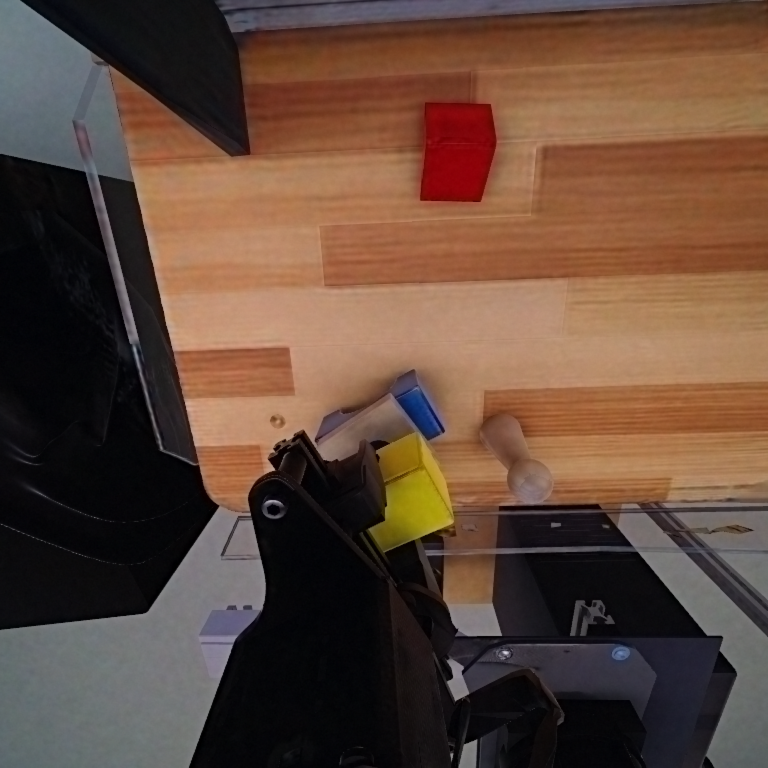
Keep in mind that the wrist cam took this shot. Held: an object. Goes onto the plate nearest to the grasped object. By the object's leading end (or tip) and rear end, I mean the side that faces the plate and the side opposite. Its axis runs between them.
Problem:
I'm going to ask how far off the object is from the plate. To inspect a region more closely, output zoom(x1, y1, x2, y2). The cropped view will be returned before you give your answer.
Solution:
zoom(260, 360, 510, 610)
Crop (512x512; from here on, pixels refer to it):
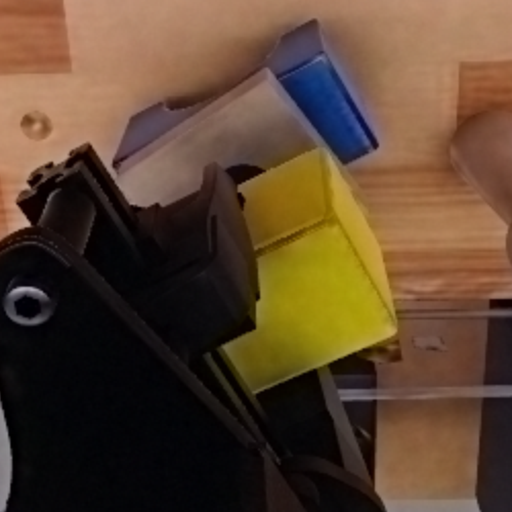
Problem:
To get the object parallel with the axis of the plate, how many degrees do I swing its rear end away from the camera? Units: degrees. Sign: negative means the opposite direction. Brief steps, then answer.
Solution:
If it were straight, the object would be seen about 34° from end-on
It's seen about 33° from end-on
Its rear end leans 34 - 33 = 1° towards the camera, so its leading end points away from the camera
Final answer: 1
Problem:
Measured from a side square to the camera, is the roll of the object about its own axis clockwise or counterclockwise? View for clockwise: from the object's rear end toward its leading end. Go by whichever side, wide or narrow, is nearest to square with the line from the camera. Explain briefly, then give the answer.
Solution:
Across its leading end, its midline runs from x=109, y=307 to x=353, y=195
Square to the camera, that would run from x=89, y=241 to x=366, y=265
So it's rolled about 33° counterclockwise
Final answer: Counterclockwise
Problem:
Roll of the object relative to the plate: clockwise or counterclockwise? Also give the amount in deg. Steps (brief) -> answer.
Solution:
Across its leading end, its midline runs from x=109, y=307 to x=353, y=195
Matched to the plate, that would run from x=120, y=321 to x=343, y=180
So it's rolled about 8° clockwise
Final answer: Clockwise, 8 degrees
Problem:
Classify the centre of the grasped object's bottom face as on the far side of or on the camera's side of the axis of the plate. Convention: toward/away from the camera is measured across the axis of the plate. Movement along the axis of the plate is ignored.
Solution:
Far side
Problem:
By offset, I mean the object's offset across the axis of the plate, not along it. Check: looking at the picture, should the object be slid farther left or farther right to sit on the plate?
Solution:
Farther right
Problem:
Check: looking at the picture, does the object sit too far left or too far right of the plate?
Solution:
Too far left
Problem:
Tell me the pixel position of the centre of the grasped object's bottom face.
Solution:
x=228, y=253
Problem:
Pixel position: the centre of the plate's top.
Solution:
x=242, y=198
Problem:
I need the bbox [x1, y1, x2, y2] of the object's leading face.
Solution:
[76, 142, 381, 353]
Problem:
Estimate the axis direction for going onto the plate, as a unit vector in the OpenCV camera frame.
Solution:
[0.02, -0.33, 0.94]
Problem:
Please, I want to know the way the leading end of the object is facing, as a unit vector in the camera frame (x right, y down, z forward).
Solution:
[0.02, -0.30, 0.95]
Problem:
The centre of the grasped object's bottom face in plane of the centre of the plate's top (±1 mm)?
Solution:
No
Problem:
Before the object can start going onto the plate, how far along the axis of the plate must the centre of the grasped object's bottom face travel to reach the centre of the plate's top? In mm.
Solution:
18.1 mm
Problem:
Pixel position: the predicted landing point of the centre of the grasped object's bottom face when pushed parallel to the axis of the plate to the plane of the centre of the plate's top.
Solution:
x=231, y=209
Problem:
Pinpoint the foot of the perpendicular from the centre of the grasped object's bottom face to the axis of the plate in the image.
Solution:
x=240, y=240
